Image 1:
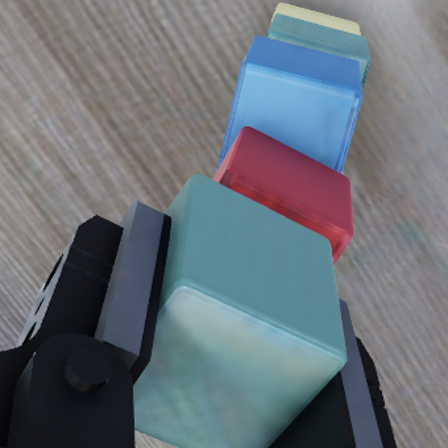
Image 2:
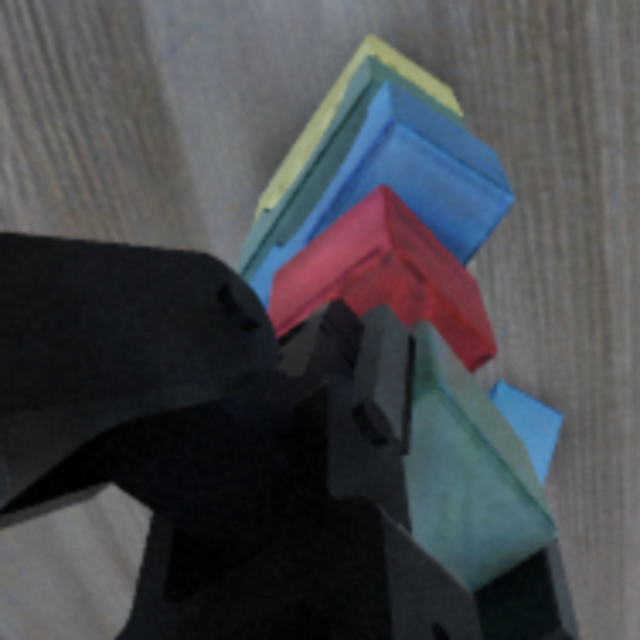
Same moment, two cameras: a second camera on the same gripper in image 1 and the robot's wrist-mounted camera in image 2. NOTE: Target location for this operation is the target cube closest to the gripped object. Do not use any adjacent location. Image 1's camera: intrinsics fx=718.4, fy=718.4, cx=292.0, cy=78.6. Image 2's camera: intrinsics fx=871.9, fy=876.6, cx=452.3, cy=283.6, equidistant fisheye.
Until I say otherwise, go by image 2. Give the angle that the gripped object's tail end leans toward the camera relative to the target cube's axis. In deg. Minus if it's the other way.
11
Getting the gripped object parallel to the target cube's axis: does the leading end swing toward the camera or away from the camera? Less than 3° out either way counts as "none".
toward
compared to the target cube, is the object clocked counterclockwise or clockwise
clockwise
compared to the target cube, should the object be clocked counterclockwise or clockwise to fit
counterclockwise
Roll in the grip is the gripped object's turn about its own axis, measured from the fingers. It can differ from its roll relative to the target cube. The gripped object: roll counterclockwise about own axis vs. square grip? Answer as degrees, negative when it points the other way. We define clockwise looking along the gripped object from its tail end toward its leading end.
-1
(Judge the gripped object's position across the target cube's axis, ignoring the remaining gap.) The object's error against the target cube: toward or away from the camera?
Away
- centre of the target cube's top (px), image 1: [258, 259]
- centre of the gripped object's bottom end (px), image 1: [222, 261]
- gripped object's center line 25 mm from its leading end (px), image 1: [213, 367]
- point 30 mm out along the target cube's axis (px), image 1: [240, 351]
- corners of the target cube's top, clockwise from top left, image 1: [228, 169], [354, 235], [286, 343], [165, 283]
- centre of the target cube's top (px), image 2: [381, 353]
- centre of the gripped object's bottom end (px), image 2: [401, 436]
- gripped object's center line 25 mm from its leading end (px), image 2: [411, 513]
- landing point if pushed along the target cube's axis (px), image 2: [397, 393]
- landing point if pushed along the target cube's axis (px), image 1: [232, 229]
